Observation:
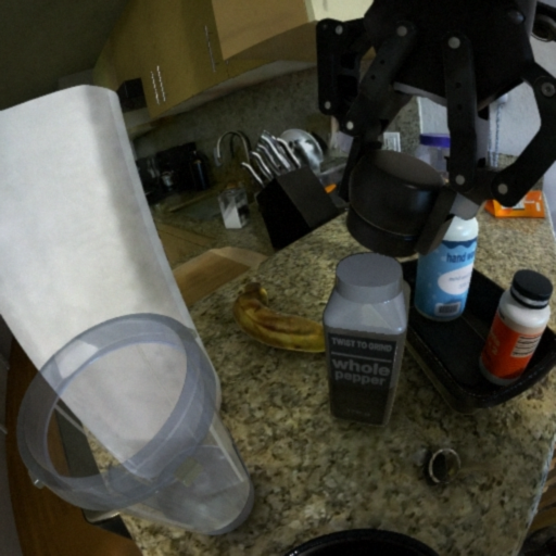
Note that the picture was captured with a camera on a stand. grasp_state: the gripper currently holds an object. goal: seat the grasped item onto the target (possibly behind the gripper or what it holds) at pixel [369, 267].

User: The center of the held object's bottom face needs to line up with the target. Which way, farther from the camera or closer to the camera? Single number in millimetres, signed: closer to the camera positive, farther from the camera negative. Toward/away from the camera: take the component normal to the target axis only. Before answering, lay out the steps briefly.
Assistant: Bottom at (384, 230), target at (369, 267)
Gap along the axis ≈ 22.5 mm
Pushed straight on, it lands at (384, 264)
Its miss has a component of 3.7 px farther from the camera
Scale that way ≈ 0.83 px/mm
Offset = 3.7 / 0.83 = 4.5 mm
Final answer: +4.5
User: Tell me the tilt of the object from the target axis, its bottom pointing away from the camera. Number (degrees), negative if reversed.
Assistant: +12
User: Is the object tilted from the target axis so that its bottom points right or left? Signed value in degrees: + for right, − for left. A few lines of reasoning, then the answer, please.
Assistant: Bottom at (384, 230)
30 mm back along its center line: (399, 186)
If it were straight, that would be at (383, 180)
The difference has a component of 15.4 px right
At about 1.84 px/mm, that's 15.4 / 1.84 = 8.4 mm
Its upper end leans asin(8.4 / 30) = 16° that way, so its bottom points left
Final answer: -16
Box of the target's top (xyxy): [335, 251, 402, 287]
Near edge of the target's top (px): (367, 287)
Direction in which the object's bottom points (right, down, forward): [-0.04, 0.67, 0.74]
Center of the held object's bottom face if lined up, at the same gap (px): (368, 233)
